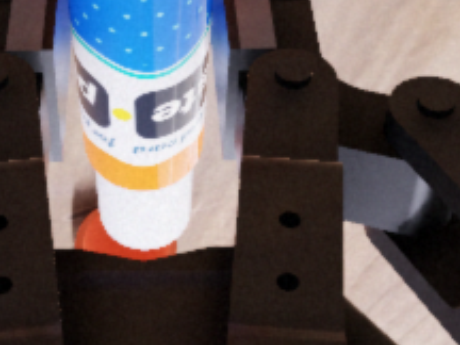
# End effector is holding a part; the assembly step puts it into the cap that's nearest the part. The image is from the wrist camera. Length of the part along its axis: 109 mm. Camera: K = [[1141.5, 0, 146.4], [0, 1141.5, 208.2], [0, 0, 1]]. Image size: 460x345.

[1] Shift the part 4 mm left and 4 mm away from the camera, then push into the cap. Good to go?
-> No. Swing the part's rear end 3 deg right and 4 deg away from the camera, pivoting on its leading end. Then make that move, and guide it straight in.
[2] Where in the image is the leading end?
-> [145, 208]
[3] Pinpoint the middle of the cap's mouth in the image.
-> [126, 244]
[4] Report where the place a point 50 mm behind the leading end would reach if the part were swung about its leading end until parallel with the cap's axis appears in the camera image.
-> [157, 74]
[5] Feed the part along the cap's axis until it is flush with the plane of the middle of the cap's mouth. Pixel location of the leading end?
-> [140, 257]
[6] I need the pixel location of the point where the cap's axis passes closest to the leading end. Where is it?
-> [129, 193]
